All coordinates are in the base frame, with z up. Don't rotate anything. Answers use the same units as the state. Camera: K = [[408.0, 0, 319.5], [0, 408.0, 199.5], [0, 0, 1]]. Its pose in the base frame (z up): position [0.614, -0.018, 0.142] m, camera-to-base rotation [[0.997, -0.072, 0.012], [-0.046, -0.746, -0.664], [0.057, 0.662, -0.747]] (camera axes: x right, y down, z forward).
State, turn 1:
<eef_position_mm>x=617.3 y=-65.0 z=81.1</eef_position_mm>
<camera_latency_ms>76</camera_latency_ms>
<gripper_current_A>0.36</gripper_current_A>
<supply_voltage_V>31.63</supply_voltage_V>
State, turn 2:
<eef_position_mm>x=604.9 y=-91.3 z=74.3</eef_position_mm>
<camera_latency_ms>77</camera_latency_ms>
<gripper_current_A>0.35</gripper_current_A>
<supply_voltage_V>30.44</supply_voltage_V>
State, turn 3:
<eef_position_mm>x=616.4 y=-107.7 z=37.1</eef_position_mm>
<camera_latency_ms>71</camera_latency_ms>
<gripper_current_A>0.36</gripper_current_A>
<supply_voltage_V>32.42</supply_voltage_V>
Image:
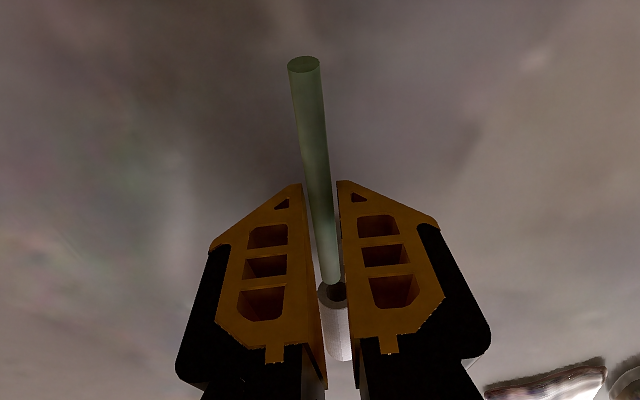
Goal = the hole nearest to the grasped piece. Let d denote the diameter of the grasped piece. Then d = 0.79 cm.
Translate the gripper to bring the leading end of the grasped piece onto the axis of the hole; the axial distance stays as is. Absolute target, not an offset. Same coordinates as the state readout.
x=618.5 y=-107.6 z=38.8
